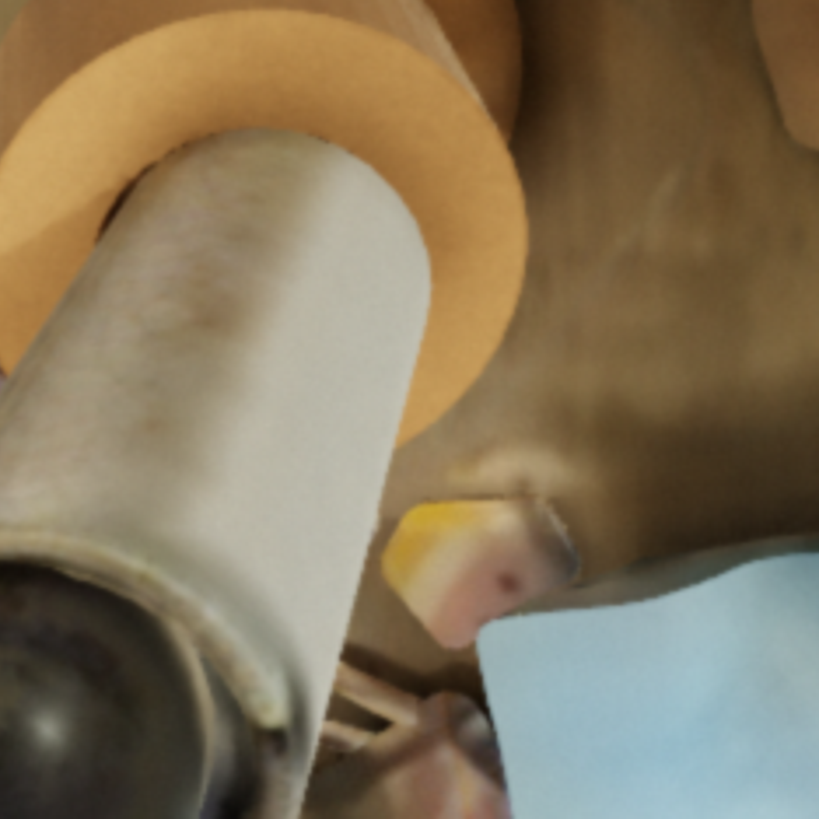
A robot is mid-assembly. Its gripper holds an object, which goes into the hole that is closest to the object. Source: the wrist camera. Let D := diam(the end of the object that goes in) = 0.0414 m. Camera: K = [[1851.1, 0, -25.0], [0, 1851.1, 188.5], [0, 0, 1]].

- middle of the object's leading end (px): x=268, y=274
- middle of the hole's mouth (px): x=249, y=269
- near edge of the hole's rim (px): x=215, y=130
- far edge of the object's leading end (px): x=296, y=415
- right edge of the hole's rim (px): x=406, y=232
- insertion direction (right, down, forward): [0.02, -0.45, 0.89]
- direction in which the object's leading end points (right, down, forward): [0.30, -0.36, 0.88]
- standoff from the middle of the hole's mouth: 7.9 mm
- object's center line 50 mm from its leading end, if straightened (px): x=326, y=507
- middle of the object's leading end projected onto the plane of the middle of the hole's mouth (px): x=261, y=245

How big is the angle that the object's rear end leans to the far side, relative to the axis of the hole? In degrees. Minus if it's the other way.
-8.9

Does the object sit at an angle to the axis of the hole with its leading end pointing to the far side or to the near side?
far side

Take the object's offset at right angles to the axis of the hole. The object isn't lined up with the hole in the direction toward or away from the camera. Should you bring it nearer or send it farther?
Farther

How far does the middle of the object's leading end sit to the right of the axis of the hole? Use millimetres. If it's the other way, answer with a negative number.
2.2
